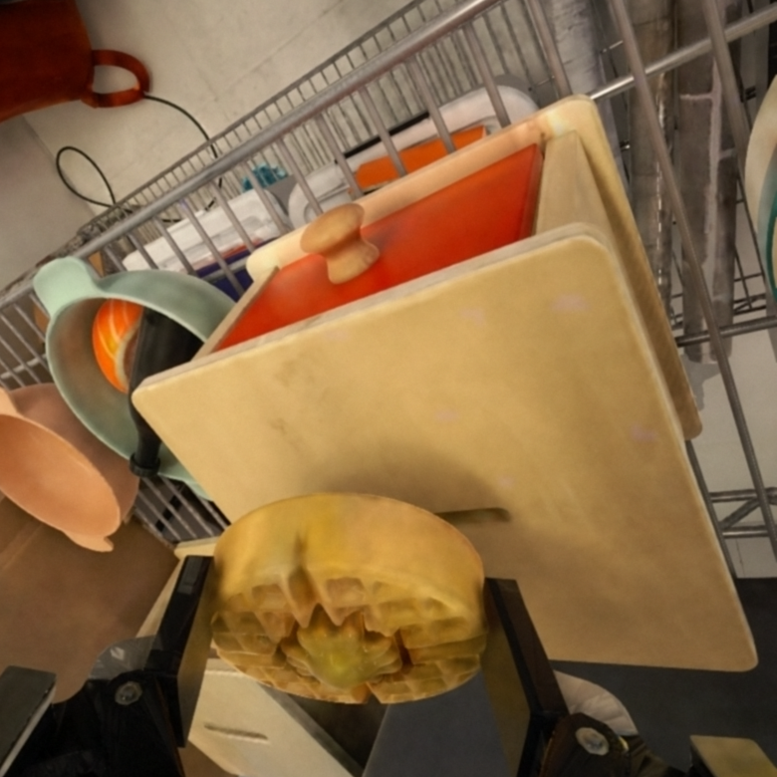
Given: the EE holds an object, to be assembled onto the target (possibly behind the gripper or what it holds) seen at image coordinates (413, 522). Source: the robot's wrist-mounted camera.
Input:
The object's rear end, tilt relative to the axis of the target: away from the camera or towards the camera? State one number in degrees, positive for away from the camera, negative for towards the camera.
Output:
-1
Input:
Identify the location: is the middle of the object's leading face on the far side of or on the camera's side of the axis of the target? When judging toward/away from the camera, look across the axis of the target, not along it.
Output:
camera's side
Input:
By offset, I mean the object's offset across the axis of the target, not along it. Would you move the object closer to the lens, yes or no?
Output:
No
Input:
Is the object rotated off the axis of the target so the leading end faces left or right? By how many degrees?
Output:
left, 15 degrees
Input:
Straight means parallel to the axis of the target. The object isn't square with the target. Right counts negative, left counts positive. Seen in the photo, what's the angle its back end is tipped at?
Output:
-15°
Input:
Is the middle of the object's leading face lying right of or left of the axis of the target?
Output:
left
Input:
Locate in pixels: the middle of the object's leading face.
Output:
(343, 570)
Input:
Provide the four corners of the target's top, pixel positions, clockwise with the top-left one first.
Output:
(121, 395), (603, 224), (764, 674), (332, 648)
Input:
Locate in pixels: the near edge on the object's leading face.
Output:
(361, 487)
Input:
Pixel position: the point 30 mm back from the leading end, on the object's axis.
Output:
(341, 680)
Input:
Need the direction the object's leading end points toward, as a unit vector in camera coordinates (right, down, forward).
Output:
[0.12, -0.65, 0.75]
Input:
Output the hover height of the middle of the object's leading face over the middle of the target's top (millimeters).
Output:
29 mm
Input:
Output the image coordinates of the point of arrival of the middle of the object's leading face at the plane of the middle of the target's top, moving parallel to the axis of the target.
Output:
(369, 493)
